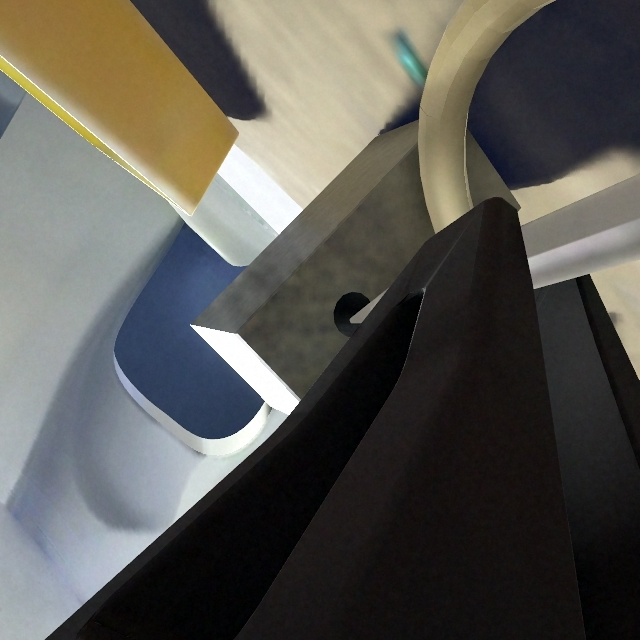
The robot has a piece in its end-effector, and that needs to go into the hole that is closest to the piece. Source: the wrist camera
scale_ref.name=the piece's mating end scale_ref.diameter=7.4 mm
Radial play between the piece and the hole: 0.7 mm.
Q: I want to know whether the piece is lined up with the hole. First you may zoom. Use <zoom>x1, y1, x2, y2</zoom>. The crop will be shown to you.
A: <zoom>290, 260, 390, 360</zoom>
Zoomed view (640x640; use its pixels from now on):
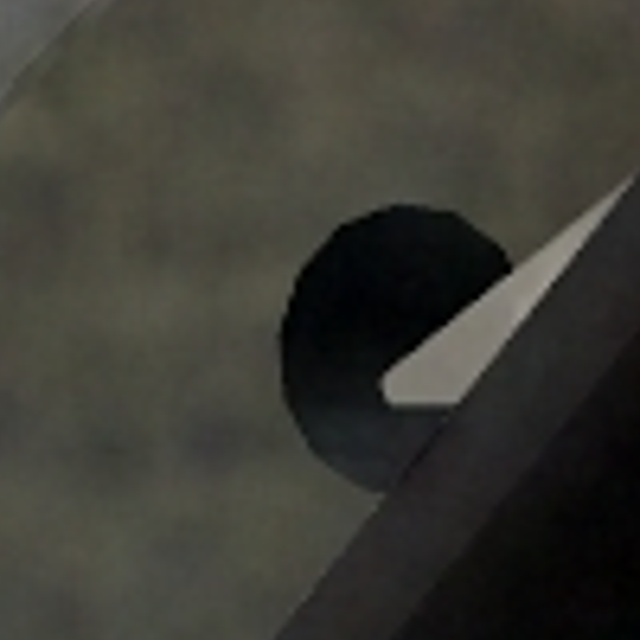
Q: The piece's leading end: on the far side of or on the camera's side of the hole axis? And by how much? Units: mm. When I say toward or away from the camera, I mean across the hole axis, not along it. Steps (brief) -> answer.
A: Leading end at [397, 387], hole at [409, 350]
Gap along the axis ≈ 2.9 mm
Pushed straight in, it lands at [350, 382]
Its miss has a component of 56.0 px towards the camera
Scale that way ≈ 29.78 px/mm
Offset = 56.0 / 29.78 = 1.9 mm
Final answer: 1.9 mm to the camera's side
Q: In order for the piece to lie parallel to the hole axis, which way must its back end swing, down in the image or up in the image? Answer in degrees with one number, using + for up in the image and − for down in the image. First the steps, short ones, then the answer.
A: Leading end at [397, 387]
10 mm back along its center line: [570, 325]
If it were straight, that would be at [577, 405]
The difference has a component of 79.2 px up in the image
At about 37.53 px/mm, that's 79.2 / 37.53 = 2.1 mm
Its back end leans asin(2.1 / 10) = 12° that way, so its leading end points down in the image
Final answer: -12
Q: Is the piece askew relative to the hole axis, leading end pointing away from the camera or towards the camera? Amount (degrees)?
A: 2 degrees away
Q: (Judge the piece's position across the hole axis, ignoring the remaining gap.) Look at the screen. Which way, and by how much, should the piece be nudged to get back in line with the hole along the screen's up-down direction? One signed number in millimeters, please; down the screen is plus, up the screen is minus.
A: -1.1 mm
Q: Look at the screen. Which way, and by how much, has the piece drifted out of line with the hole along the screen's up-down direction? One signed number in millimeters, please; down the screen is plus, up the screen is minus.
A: +1.1 mm
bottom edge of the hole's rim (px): [395, 498]
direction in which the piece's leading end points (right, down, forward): [-0.42, 0.17, 0.89]
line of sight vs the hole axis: 29 degrees
